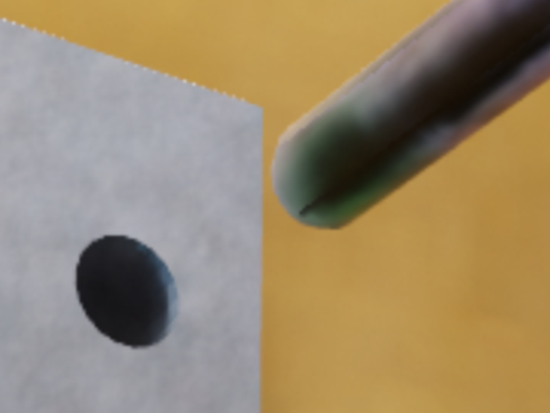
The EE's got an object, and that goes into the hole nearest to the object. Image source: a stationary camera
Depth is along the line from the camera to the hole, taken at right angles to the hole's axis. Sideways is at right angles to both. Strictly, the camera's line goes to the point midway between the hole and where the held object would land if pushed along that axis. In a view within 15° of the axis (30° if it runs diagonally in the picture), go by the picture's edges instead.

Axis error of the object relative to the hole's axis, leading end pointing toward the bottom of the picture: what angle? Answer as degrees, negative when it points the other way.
-5
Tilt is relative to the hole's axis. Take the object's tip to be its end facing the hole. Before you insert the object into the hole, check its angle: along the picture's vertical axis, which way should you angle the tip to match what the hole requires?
Down
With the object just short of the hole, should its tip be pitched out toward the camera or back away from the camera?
Back away from the camera
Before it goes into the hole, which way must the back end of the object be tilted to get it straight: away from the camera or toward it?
The back end must be tilted 4° toward the camera.
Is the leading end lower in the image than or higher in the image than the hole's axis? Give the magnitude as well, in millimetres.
4 mm lower
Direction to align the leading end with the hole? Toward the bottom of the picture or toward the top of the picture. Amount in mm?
4 mm up
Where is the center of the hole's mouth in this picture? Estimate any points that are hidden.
(127, 290)
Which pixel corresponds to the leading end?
(303, 188)
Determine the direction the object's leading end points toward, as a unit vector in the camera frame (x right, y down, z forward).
[-0.54, 0.58, 0.61]
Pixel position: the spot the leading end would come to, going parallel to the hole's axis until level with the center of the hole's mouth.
(154, 334)
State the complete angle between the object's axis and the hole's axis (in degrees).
7
